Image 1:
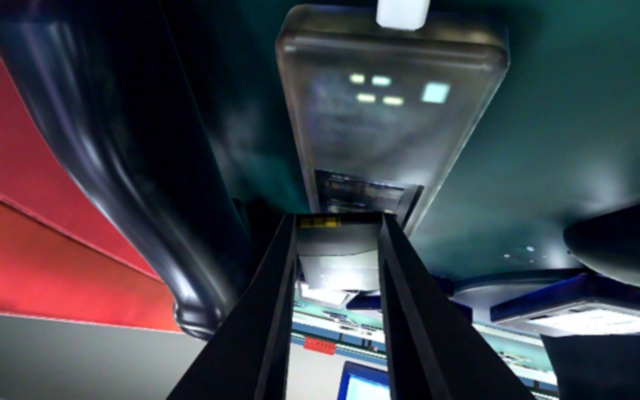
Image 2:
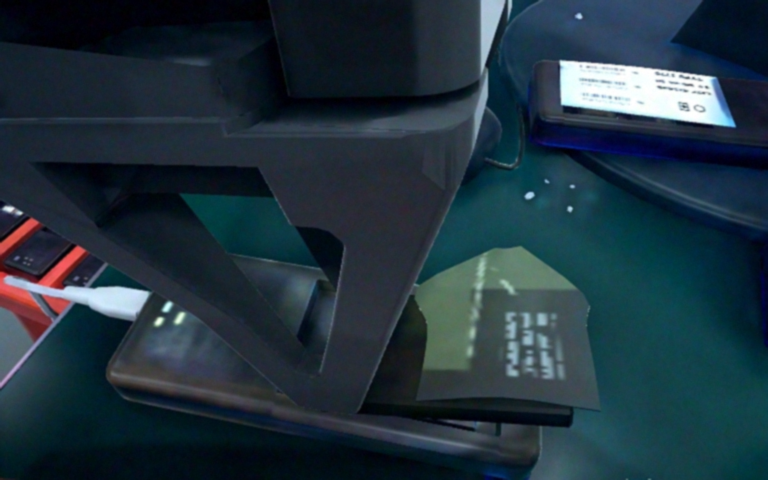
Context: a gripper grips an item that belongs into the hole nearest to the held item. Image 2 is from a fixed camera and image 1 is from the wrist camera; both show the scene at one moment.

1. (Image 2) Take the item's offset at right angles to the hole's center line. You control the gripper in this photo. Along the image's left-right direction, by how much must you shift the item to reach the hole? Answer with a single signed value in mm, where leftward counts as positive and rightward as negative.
+12 mm
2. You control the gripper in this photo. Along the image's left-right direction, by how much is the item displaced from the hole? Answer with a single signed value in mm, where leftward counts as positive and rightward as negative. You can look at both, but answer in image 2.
-12 mm
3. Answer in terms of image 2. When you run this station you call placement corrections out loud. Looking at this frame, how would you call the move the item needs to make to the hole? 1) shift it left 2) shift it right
1
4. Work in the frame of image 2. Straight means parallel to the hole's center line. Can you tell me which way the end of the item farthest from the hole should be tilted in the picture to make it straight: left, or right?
Right
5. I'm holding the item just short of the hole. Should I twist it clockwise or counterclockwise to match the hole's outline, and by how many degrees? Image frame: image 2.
Clockwise, 1.8 degrees.
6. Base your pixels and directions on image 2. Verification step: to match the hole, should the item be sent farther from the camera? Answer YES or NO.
YES
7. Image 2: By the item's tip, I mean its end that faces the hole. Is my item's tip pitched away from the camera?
No.
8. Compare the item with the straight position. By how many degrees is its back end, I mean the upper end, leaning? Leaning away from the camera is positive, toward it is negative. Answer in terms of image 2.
+12.5°
